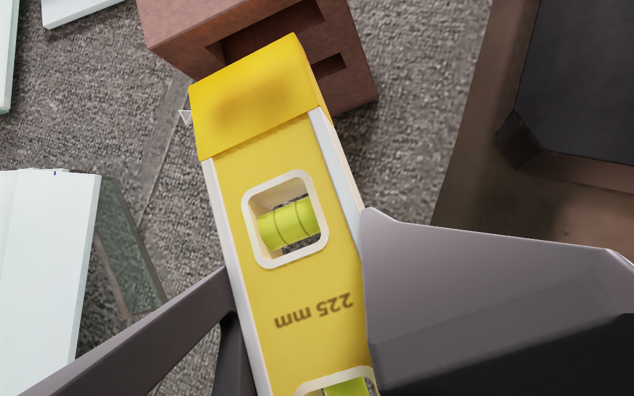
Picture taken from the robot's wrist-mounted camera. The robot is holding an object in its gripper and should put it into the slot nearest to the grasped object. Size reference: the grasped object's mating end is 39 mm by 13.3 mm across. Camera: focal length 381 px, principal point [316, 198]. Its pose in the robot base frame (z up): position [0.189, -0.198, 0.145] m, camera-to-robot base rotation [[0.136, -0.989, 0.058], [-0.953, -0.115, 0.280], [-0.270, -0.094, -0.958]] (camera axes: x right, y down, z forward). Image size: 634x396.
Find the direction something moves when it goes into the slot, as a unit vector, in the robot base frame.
[0.90, 0.43, 0.00]

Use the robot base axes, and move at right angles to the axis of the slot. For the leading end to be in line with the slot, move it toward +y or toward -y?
-y

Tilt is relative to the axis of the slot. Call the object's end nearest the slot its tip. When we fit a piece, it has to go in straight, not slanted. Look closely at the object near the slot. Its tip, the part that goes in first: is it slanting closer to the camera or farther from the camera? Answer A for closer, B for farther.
B

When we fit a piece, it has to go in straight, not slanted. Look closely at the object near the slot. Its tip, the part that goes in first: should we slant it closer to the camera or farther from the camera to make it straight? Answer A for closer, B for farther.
A

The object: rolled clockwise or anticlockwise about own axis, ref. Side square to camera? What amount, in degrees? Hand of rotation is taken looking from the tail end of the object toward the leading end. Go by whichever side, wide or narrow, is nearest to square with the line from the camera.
anticlockwise, 17°

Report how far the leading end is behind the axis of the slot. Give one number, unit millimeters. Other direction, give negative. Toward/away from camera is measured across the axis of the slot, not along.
-8.1

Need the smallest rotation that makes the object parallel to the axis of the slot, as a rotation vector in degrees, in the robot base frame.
[3, -7, -4]

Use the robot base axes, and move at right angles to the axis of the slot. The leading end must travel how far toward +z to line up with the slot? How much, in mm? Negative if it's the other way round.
-10.6

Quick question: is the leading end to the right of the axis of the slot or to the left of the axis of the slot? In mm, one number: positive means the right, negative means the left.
-10.0

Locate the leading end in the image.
[244, 66]

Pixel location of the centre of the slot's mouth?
[265, 33]

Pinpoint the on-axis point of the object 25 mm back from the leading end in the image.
[265, 131]

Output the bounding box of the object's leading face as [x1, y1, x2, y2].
[187, 30, 302, 97]

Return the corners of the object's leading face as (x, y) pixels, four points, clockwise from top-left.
[187, 86], [293, 30], [302, 46], [201, 97]

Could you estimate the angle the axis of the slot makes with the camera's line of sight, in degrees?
56°

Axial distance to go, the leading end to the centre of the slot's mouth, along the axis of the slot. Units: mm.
14.8 mm

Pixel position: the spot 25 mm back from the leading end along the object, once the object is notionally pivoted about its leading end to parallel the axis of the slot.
[264, 136]

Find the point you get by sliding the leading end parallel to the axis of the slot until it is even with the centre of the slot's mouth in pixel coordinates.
[233, 27]
